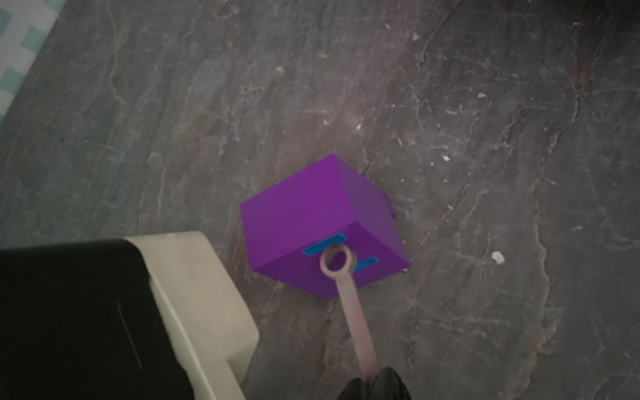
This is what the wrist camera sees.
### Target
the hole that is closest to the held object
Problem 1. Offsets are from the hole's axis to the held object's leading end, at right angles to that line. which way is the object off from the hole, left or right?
right

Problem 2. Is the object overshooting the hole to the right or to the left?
right
